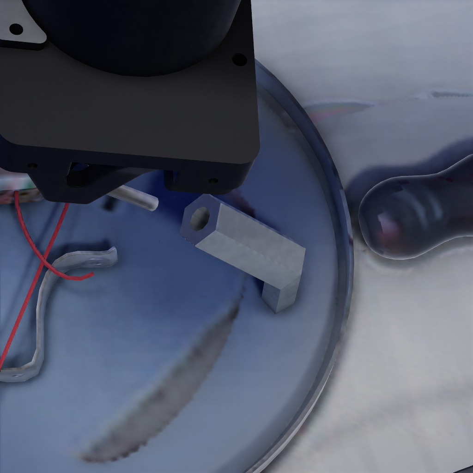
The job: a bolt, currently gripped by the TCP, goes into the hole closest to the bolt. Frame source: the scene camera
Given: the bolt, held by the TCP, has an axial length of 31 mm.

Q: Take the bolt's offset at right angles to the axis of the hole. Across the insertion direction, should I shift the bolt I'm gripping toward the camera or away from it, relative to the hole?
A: I should shift it toward the camera.
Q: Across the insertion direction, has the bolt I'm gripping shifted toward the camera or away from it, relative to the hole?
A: It has shifted away from the camera.
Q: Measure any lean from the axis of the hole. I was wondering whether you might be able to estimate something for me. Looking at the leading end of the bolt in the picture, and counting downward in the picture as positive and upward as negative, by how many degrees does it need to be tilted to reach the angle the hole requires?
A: +5.7°
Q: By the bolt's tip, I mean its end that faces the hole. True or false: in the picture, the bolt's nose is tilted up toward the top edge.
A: True
